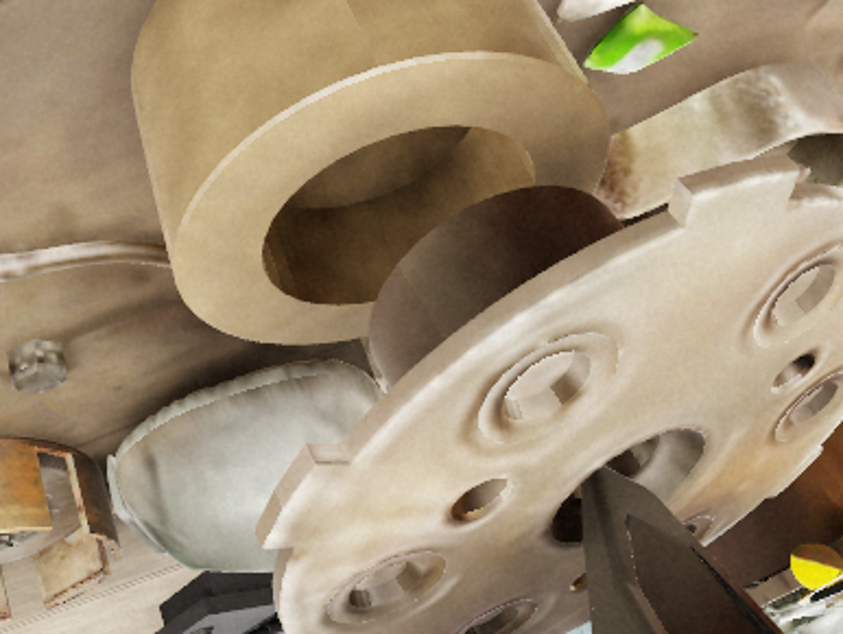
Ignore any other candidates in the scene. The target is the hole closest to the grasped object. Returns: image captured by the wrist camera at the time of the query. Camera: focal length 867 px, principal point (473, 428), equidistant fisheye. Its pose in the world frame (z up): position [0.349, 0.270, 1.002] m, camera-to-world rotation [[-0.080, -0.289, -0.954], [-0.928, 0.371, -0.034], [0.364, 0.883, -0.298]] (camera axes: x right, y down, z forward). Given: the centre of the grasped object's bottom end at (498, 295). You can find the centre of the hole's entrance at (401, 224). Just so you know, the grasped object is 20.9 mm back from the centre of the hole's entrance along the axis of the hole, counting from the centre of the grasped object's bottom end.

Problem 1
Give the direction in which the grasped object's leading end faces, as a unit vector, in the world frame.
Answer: [-0.21, 0.12, -0.97]
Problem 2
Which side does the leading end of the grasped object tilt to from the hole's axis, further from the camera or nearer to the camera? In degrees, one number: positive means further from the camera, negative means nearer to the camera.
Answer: 12
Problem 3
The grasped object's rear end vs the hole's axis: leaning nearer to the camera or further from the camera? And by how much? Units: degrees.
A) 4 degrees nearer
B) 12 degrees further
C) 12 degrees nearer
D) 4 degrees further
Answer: C
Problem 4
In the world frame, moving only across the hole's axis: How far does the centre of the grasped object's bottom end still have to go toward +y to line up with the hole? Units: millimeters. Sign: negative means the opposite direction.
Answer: 11
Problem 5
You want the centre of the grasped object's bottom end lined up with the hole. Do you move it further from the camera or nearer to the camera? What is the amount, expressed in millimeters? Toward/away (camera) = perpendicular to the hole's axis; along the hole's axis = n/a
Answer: 0 mm
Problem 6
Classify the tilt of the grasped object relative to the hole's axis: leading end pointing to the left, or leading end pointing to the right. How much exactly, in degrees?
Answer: 8 degrees left
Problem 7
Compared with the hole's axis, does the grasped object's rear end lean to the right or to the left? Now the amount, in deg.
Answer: 8 degrees right
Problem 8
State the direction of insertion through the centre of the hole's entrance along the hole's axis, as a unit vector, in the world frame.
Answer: [0.00, 0.00, -1.00]
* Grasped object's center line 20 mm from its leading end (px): (555, 379)
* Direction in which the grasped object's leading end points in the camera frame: [-0.44, -0.75, 0.49]
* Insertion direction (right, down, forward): [-0.36, -0.88, 0.30]
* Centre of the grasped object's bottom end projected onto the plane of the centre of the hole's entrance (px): (455, 200)
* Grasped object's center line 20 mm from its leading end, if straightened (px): (544, 396)
